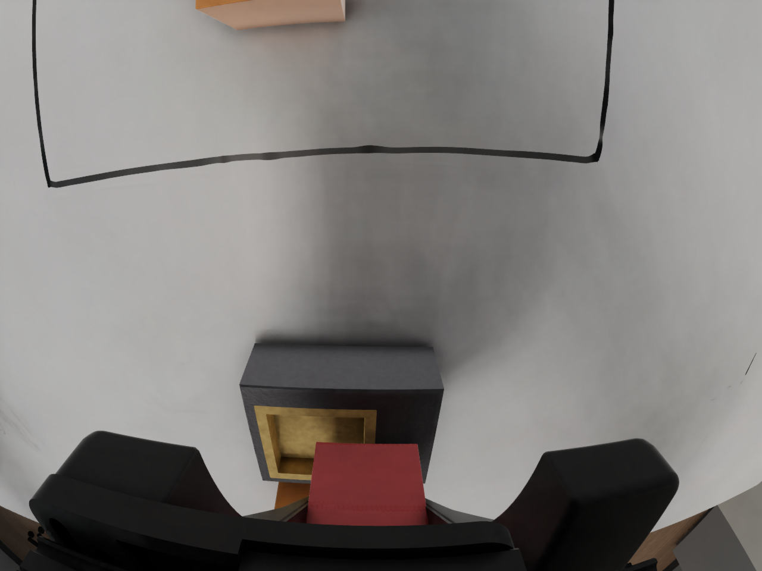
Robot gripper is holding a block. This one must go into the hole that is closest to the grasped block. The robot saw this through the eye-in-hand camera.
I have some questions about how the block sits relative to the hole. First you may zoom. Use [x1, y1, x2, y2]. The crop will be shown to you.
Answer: [150, 191, 530, 571]
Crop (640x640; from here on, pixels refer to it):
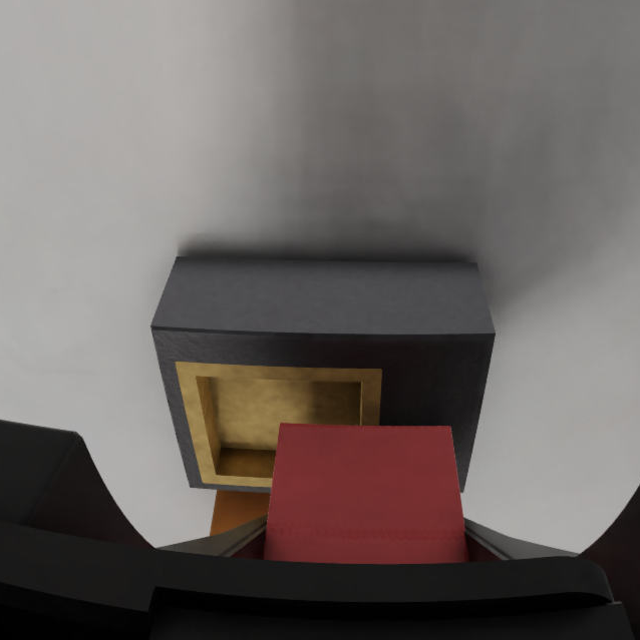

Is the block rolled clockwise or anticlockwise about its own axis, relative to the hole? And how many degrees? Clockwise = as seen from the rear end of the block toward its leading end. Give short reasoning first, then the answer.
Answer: Across its leading end, its midline runs from (284, 474) to (442, 477)
Matched to the hole, that would run from (284, 475) to (442, 477)
So it's rolled about 0°
=> 0 deg

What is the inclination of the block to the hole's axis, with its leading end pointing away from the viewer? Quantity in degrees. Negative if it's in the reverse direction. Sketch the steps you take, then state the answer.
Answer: If it were straight, the block would be seen about 54° from end-on
It's seen about 51° from end-on
Its rear end leans 54 - 51 = 3° toward the viewer, so its leading end points away from the viewer
=> 3

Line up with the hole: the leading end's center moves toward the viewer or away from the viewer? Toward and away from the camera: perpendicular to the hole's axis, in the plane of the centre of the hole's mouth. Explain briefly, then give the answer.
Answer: Leading end at (363, 477), hole at (282, 433)
Gap along the axis ≈ 15.2 mm
Pushed straight in, it lands at (362, 433)
Its miss has a component of 4.5 px toward the viewer
Scale that way ≈ 2.35 px/mm
Offset = 4.5 / 2.35 = 1.9 mm
=> Away
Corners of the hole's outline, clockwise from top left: (195, 375), (362, 381), (359, 480), (215, 474)
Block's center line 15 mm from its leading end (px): (363, 525)
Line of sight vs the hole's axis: 50 deg
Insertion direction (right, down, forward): [-0.04, -0.44, 0.90]
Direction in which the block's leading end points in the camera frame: [-0.03, -0.40, 0.92]
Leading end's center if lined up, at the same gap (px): (278, 478)
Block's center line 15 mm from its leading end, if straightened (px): (364, 526)
